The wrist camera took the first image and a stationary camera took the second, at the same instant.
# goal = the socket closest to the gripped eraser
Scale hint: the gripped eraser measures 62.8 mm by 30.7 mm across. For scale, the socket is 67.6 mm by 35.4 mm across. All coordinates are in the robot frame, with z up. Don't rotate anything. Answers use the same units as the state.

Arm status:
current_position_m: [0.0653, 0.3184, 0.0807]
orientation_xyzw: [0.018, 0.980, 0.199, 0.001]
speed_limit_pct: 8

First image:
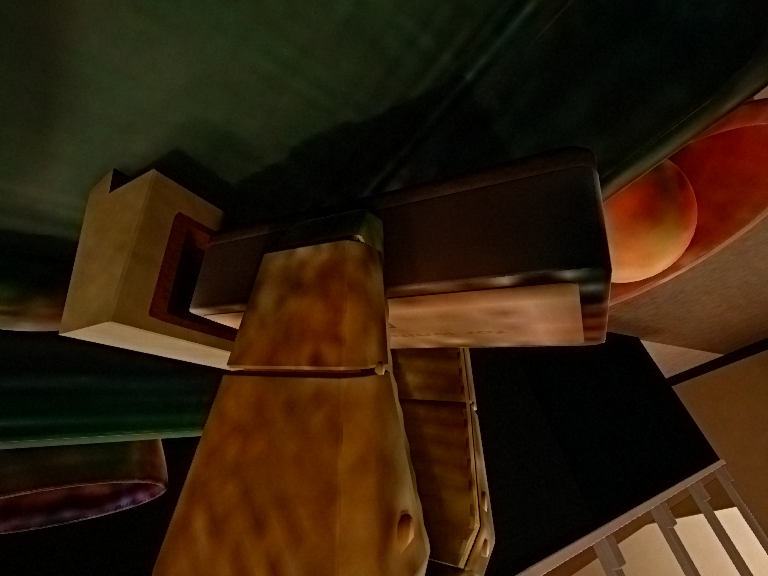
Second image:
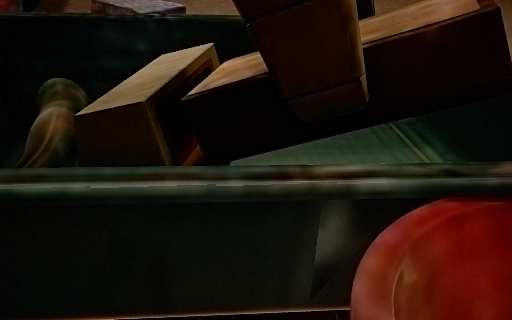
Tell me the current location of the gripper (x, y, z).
[0.0653, 0.3184, 0.0807]

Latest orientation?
[0.018, 0.980, 0.199, 0.001]
